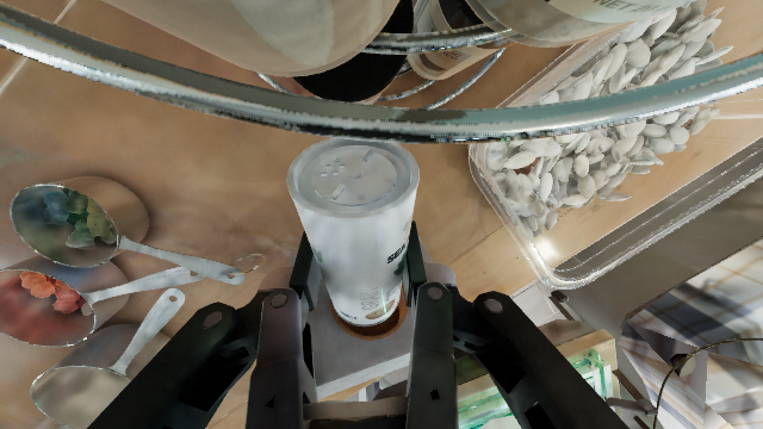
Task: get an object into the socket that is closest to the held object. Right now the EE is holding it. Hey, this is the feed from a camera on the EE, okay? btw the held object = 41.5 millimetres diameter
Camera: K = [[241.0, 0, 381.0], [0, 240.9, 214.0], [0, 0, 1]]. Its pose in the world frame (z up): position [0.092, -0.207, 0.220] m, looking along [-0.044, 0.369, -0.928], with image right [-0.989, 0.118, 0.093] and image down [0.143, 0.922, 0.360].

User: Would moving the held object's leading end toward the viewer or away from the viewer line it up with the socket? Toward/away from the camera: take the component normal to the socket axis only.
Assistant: away
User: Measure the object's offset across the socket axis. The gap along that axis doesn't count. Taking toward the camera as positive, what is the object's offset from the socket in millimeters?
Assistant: 1.3 mm
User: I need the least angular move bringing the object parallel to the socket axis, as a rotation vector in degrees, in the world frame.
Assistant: [2, -4, -7]
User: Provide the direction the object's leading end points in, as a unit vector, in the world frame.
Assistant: [0.07, 0.88, -0.46]
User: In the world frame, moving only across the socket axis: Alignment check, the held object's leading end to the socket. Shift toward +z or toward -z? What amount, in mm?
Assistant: -z, 0.5 mm
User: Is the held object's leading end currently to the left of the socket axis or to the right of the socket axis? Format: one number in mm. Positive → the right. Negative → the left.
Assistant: -3.5
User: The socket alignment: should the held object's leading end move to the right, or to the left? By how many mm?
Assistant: right, 3.5 mm
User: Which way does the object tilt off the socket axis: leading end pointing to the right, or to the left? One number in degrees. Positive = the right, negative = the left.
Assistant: +7
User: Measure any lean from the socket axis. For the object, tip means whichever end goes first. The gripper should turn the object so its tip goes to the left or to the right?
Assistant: So the tip goes to the left.
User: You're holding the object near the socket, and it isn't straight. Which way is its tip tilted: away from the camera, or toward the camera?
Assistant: away
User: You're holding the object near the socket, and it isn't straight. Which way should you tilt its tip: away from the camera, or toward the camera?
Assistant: toward
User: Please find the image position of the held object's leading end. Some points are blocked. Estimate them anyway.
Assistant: (365, 290)
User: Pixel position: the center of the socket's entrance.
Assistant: (369, 297)
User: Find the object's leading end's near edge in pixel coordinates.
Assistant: (357, 326)
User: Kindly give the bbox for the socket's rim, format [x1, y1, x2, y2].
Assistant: [333, 266, 404, 336]
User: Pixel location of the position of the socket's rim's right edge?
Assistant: (404, 306)
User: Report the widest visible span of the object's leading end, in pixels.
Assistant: 70 px
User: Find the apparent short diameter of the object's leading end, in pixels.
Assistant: 66 px
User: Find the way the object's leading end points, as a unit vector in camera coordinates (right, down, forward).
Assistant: [-0.01, 0.66, 0.75]
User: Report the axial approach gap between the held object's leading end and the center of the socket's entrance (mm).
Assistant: 11.5 mm
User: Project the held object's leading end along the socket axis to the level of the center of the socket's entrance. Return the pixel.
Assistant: (364, 298)
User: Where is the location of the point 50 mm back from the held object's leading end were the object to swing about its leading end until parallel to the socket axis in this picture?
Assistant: (376, 238)
